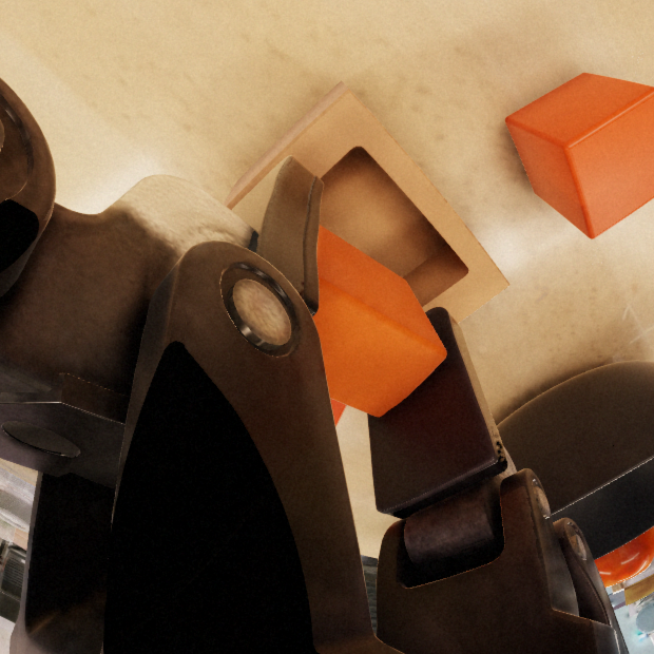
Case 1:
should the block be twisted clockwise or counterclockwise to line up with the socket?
clockwise
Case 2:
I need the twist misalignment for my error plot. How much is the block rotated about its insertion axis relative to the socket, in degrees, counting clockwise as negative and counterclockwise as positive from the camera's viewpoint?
11°
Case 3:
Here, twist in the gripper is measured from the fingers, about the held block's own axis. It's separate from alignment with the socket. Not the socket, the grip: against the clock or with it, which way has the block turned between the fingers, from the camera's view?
against
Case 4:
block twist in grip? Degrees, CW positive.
-11°
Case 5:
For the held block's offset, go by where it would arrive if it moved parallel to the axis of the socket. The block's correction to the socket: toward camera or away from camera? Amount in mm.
Toward camera, 2.4 mm.
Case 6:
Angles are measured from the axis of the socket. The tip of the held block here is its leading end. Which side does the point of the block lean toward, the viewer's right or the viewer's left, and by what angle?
The viewer's left, 8°
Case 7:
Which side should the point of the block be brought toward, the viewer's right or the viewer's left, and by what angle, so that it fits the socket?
The viewer's right, 8°
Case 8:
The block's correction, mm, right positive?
14.7 mm
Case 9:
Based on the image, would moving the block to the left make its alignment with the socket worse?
Yes
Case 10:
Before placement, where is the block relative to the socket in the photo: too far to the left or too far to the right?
It's too far to the left.
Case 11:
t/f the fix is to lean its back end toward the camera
false
